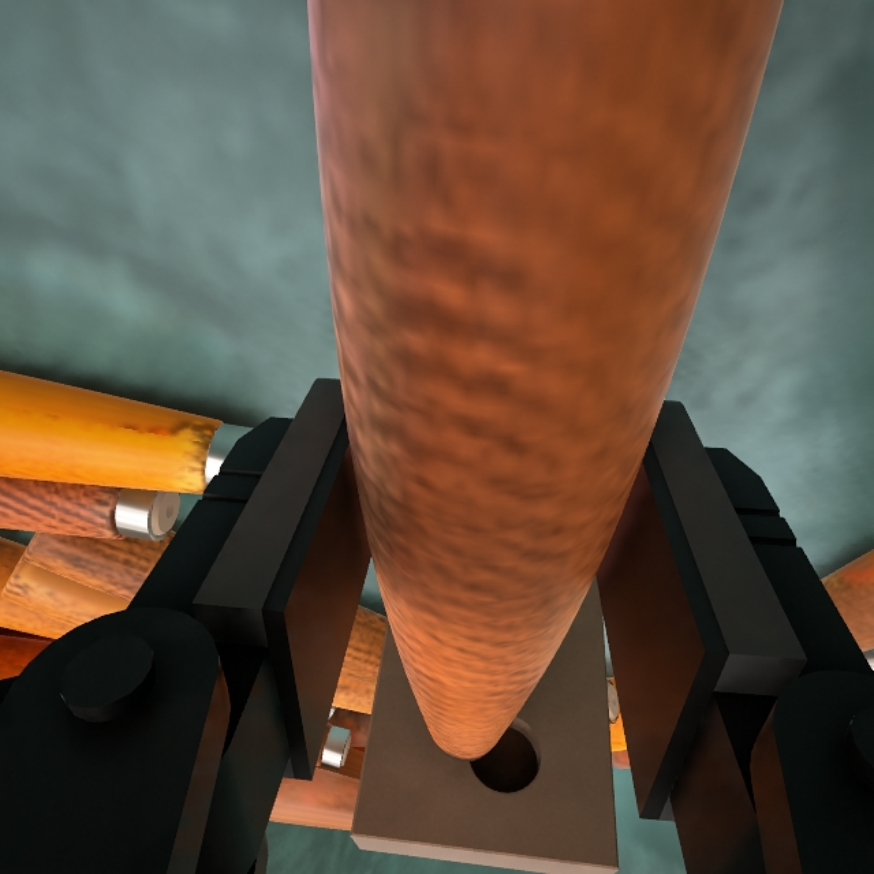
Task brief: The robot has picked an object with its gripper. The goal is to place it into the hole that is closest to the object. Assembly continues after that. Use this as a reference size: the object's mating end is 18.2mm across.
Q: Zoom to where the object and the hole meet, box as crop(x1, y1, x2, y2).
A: crop(400, 600, 630, 830)
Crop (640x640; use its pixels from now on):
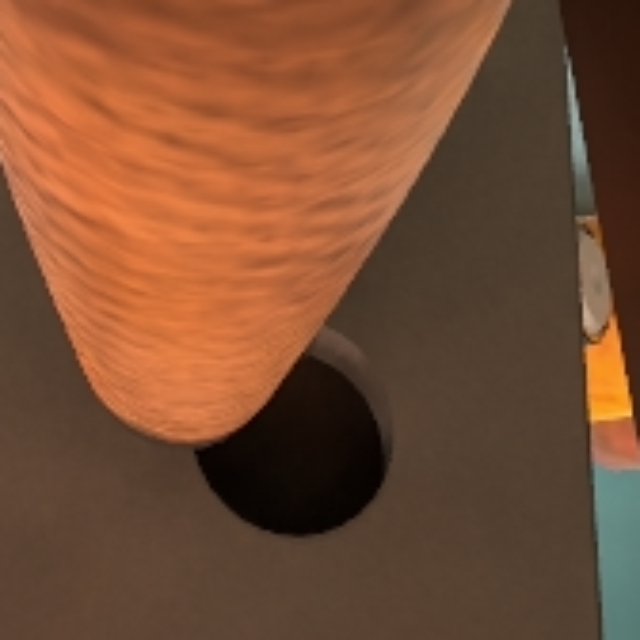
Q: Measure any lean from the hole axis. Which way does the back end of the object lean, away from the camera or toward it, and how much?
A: Toward the camera, 4 degrees.
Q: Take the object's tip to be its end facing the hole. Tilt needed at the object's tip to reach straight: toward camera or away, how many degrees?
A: Toward, 4°
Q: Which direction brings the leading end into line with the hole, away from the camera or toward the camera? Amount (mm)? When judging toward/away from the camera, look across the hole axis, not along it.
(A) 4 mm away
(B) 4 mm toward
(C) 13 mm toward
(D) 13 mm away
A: B
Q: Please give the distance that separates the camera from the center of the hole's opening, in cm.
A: 19.0 cm
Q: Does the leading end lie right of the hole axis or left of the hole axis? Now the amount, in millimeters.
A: 11 mm left
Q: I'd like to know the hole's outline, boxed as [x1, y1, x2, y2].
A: [190, 318, 394, 535]
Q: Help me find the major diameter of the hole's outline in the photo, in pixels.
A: 221
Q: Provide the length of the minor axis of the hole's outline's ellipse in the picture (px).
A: 201
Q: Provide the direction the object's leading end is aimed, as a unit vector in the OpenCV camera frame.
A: [0.01, 0.60, 0.80]
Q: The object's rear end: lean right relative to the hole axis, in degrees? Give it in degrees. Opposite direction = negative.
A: 2
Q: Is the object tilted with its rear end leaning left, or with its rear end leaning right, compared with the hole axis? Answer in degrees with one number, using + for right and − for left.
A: 2
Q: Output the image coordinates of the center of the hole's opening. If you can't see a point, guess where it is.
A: (291, 422)
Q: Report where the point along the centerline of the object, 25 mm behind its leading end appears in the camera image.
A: (186, 286)
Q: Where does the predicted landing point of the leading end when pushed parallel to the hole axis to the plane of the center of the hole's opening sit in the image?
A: (179, 364)
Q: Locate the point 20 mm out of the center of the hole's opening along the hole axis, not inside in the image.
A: (303, 359)
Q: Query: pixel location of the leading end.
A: (179, 354)
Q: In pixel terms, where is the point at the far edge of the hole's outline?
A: (299, 318)
